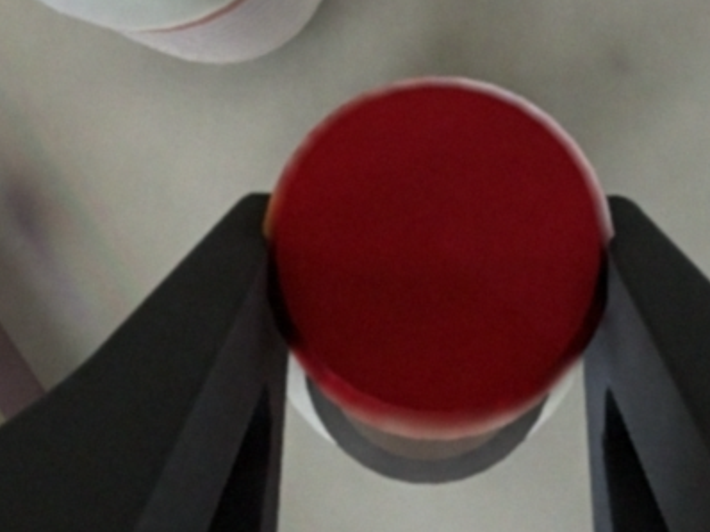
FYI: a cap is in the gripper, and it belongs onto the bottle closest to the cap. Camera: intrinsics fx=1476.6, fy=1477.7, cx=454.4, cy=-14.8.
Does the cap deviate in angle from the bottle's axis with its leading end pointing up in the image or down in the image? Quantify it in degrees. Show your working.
Leading end at (436, 270)
10 mm back along its center line: (437, 252)
If it were straight, that would be at (438, 282)
The difference has a component of 29.1 px up in the image
At about 14.25 px/mm, that's 29.1 / 14.25 = 2.0 mm
Its rear end leans asin(2.0 / 10) = 12° that way, so its leading end points down in the image
So: 12° down
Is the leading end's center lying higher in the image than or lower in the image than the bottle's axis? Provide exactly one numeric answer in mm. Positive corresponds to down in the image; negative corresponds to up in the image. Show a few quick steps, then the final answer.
Leading end at (436, 270), bottle at (429, 354)
Gap along the axis ≈ 9.5 mm
Pushed straight on, it lands at (435, 261)
Its miss has a component of 92.1 px up in the image
Scale that way ≈ 12.14 px/mm
Offset = 92.1 / 12.14 = 7.6 mm
So: -7.6
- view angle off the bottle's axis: 8°
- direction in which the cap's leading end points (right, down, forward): [-0.02, 0.31, 0.95]
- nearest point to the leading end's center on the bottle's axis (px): (430, 370)
